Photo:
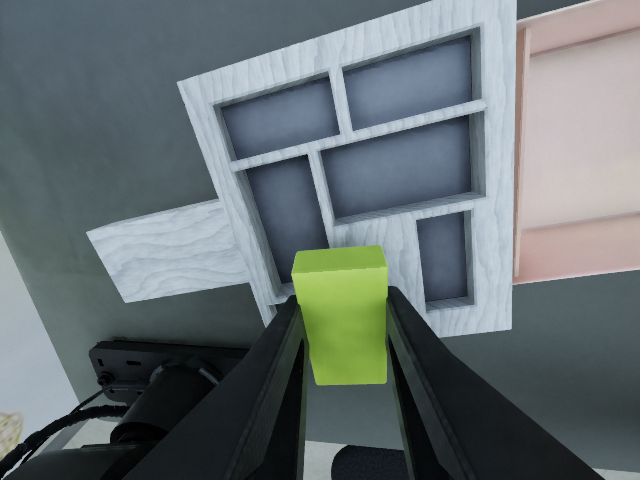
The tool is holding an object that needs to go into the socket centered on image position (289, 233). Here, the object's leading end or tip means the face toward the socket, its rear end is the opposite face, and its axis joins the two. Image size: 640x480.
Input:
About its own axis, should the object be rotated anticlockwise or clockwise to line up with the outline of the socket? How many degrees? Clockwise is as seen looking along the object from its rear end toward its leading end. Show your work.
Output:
Across its leading end, its midline runs from (308, 311) to (381, 307)
Matched to the socket, that would run from (308, 314) to (381, 304)
So it's rolled about 7° clockwise
Answer: Anticlockwise, 7°

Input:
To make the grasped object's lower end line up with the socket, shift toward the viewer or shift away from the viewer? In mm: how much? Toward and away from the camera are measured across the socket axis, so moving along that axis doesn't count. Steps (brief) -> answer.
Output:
Leading end at (344, 309), socket at (289, 233)
Gap along the axis ≈ 19.9 mm
Pushed straight in, it lands at (344, 283)
Its miss has a component of 36.1 px away from the viewer
Scale that way ≈ 2.02 px/mm
Offset = 36.1 / 2.02 = 17.9 mm
Answer: Toward, 17.9 mm

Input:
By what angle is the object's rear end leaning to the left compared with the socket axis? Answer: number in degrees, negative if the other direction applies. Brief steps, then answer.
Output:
Leading end at (344, 309)
10 mm back along its center line: (345, 330)
If it were straight, that would be at (344, 326)
The difference has a component of 2.2 px to the right
At about 2.82 px/mm, that's 2.2 / 2.82 = 0.8 mm
Its rear end leans asin(0.8 / 10) = 5° that way, so its leading end points to the left
Answer: -5

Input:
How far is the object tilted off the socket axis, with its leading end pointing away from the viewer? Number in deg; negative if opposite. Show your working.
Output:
Leading end at (344, 309)
10 mm back along its center line: (345, 330)
If it were straight, that would be at (344, 326)
The difference has a component of 3.7 px away from the viewer
At about 2.32 px/mm, that's 3.7 / 2.32 = 1.6 mm
Its rear end leans asin(1.6 / 10) = 9° that way, so its leading end points toward the viewer
Answer: -9

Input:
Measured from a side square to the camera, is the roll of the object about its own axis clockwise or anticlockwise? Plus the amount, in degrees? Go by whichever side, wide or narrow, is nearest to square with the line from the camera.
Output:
Anticlockwise, 2°
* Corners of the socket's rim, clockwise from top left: (232, 171), (308, 152), (339, 288), (273, 298)
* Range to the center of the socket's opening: 11.4 cm
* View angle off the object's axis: 46°
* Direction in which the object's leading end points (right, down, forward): [0.05, -0.51, 0.86]
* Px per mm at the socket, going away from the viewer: 2.1
